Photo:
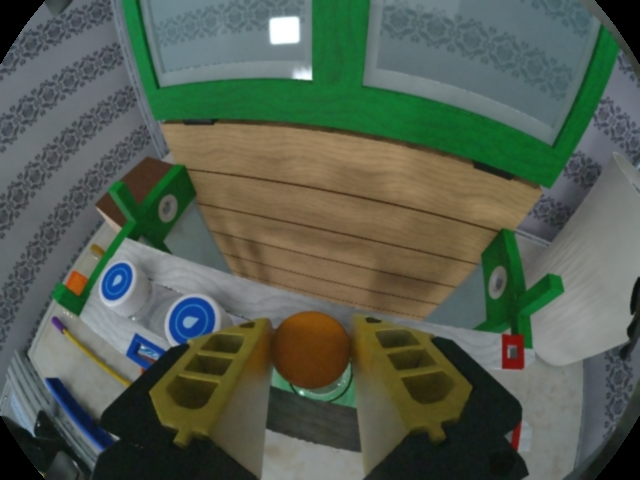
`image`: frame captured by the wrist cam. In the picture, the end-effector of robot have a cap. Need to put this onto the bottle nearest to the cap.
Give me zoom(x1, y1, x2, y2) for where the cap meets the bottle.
zoom(240, 290, 380, 430)
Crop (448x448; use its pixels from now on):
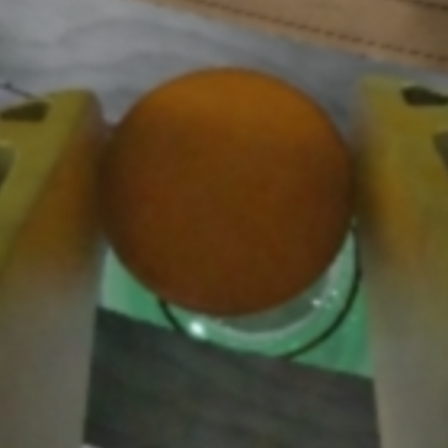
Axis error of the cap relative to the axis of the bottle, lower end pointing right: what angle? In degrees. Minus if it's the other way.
-1
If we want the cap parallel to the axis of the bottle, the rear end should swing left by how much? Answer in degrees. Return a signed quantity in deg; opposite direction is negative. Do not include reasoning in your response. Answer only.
+1
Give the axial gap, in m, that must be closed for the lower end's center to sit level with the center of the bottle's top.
Hard to tell when looking along the axis: probably 0.000 to 0.010 m. A side view would help.
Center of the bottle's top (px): (256, 251)
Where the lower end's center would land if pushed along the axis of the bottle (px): (227, 206)
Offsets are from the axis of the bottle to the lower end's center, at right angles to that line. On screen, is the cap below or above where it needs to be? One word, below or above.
above
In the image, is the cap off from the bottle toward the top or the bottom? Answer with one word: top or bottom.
top
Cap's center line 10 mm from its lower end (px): (226, 191)
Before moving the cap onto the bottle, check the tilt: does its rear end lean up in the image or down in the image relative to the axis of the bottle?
Down
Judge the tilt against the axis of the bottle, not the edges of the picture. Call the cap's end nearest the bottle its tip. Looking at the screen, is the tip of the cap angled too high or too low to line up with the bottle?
Too high
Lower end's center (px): (227, 202)
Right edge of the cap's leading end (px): (346, 201)
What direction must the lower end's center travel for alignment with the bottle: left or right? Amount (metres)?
Right, 0.004 m
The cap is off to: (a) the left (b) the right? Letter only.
a
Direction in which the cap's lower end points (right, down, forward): [-0.02, 0.55, 0.84]
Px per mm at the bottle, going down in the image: 7.5
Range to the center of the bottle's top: 10.6 cm
